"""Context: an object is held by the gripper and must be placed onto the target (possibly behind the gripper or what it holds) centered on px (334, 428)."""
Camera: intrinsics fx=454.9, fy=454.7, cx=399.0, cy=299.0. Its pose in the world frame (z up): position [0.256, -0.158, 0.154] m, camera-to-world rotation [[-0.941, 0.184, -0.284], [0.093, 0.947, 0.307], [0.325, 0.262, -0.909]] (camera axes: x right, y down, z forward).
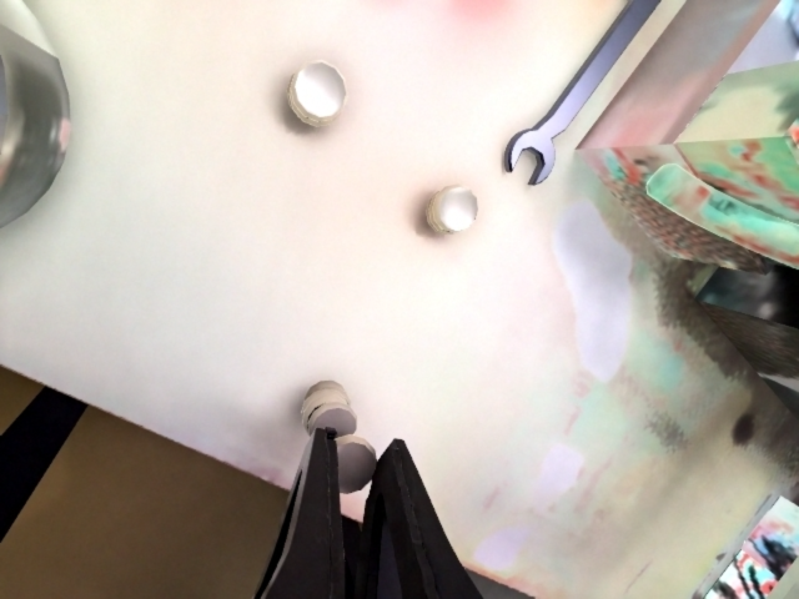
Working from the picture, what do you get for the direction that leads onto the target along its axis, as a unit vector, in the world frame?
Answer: [0.00, 0.00, -1.00]
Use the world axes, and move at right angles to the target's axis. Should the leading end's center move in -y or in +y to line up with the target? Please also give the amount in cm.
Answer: 0.01 cm +y
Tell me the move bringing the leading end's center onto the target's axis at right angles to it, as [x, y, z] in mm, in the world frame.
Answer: [0.2, 0.1, 0.0]
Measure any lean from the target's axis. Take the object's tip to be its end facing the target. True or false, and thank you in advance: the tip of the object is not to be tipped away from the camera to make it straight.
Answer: True
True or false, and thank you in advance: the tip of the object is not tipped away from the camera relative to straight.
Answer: False
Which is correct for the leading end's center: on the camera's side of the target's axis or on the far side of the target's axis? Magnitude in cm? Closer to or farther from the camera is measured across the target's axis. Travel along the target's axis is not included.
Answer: 0.01 cm to the camera's side
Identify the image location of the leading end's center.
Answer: [347, 461]
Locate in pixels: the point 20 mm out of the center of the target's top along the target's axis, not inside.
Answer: [348, 465]
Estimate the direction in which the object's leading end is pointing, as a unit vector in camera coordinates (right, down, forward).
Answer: [-0.29, -0.05, 0.96]
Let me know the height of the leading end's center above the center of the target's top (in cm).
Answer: 1.84
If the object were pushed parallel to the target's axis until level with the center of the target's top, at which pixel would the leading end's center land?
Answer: [334, 428]
